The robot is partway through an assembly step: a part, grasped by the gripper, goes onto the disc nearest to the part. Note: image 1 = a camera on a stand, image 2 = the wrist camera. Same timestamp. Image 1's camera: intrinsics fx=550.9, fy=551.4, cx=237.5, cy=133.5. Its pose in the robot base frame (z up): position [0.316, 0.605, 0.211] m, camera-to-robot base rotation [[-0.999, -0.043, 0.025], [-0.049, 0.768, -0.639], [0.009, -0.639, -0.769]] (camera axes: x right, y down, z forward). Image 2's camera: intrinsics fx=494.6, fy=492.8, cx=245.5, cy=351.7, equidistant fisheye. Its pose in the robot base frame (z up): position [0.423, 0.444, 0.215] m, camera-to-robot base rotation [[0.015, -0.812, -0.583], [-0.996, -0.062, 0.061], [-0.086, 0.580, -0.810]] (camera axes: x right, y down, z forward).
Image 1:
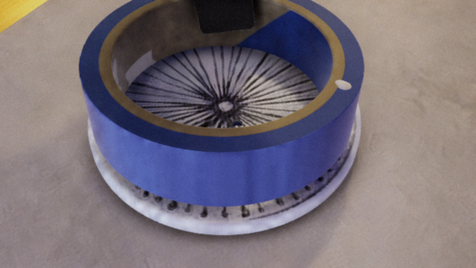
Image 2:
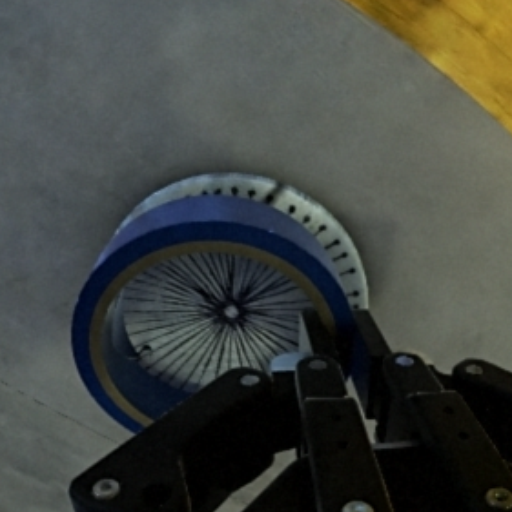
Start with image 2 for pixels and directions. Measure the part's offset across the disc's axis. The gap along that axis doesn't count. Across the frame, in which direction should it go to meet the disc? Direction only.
right

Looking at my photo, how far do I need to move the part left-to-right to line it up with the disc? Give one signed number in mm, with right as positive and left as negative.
+4.8 mm

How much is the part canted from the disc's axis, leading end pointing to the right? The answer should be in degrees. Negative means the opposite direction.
-6
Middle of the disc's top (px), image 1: (224, 107)
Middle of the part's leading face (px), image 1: (222, 104)
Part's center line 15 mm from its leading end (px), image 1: (222, 72)
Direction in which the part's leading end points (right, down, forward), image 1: [-0.01, 0.71, 0.70]
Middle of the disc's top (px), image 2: (230, 311)
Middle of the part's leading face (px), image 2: (215, 318)
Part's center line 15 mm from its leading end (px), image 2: (213, 341)
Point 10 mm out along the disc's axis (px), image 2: (226, 325)
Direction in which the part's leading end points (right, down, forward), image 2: [-0.02, -0.58, 0.81]
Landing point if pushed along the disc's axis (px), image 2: (217, 309)
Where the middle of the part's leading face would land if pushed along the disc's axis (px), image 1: (222, 116)
